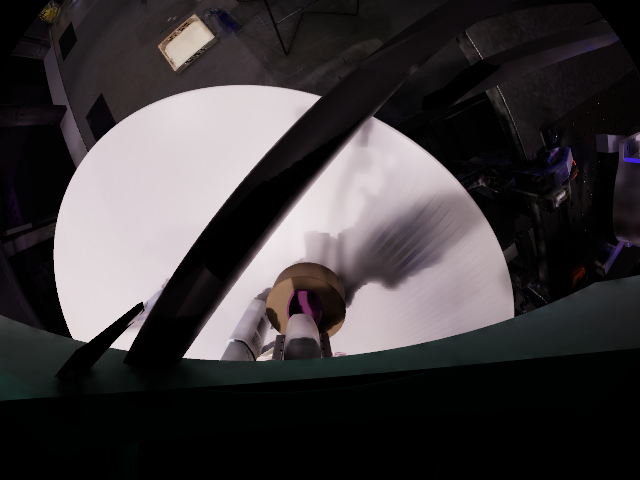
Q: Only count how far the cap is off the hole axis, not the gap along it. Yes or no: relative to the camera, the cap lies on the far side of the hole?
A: Yes

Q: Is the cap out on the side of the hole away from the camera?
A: Yes

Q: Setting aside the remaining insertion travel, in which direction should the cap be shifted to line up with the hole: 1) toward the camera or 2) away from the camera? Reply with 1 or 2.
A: 1

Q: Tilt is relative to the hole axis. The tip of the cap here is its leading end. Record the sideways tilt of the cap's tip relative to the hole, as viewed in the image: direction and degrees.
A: Left, 6.1°

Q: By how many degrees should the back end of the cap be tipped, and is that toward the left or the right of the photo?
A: 6.1°, toward the left.

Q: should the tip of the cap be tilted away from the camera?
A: no
